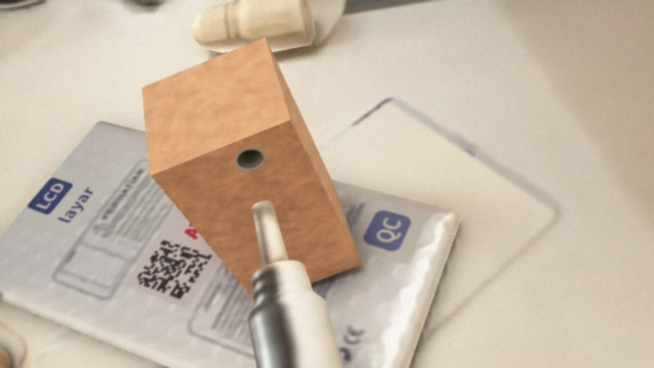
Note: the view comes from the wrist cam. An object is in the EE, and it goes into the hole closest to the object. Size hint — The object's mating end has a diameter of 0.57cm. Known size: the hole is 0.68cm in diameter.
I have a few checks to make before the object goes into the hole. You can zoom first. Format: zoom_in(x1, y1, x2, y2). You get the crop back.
zoom_in(100, 30, 400, 330)
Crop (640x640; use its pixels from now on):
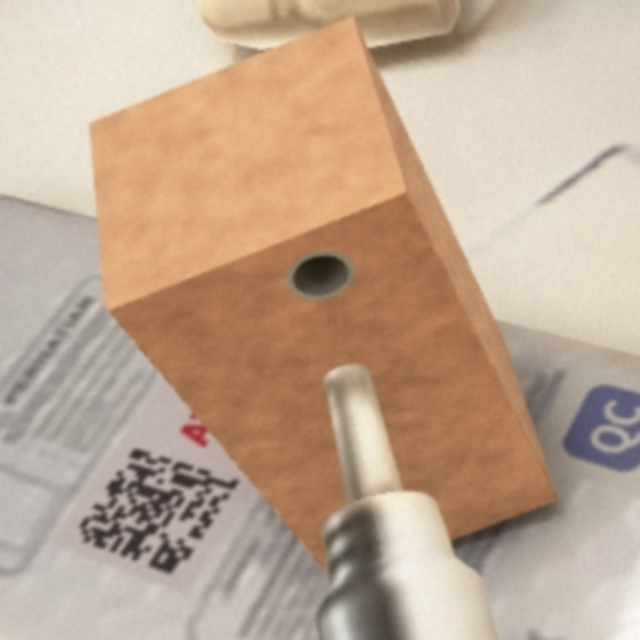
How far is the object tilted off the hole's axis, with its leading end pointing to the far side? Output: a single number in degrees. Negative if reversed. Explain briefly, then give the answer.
If it were straight, the object would be seen about 51° from end-on
It's seen about 61° from end-on
Its rear end leans 61 - 51 = 10° to the far side, so its leading end points to the near side
Answer: -10
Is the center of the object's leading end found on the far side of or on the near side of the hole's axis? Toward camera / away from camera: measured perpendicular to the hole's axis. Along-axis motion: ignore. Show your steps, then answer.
Leading end at (346, 376), hole at (320, 275)
Gap along the axis ≈ 19.9 mm
Pushed straight in, it lands at (317, 250)
Its miss has a component of 25.9 px to the near side
Scale that way ≈ 5.86 px/mm
Offset = 25.9 / 5.86 = 4.4 mm
Answer: Near side
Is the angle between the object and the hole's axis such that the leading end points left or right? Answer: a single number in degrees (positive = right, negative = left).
0
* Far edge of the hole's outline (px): (325, 294)
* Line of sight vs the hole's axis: 46 degrees
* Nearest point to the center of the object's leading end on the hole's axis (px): (350, 401)
